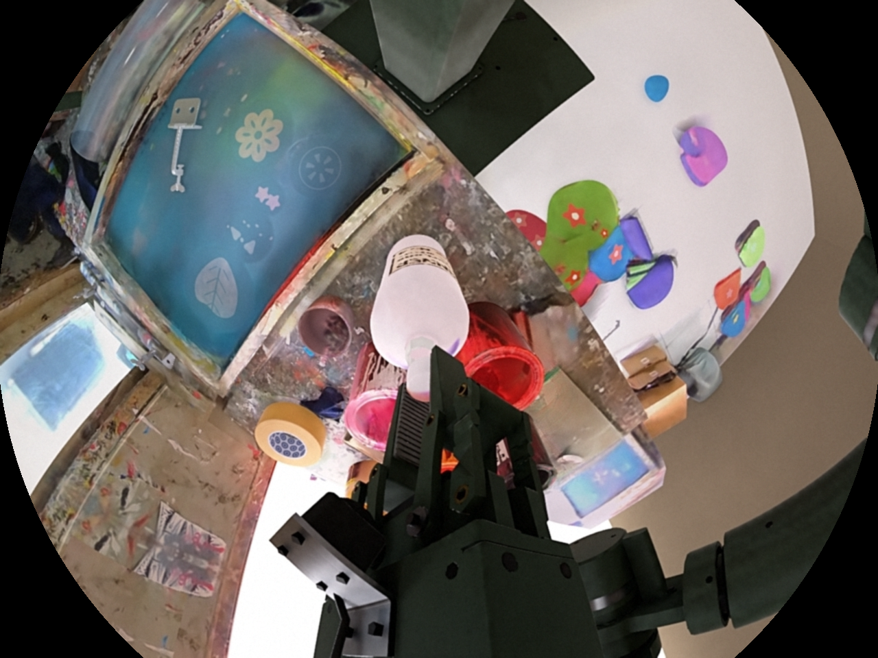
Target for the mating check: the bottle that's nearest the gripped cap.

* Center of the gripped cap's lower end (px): (427, 373)
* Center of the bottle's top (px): (421, 359)
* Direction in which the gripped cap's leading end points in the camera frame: [-0.06, -0.44, 0.90]
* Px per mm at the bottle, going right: 1.5
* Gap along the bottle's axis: 5.6 mm
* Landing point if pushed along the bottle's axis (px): (427, 368)
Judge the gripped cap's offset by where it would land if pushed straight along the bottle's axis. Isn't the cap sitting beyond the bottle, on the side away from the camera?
Yes
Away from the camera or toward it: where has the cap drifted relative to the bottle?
Away from it
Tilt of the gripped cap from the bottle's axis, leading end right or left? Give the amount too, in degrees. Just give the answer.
Right, 2°
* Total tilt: 2°
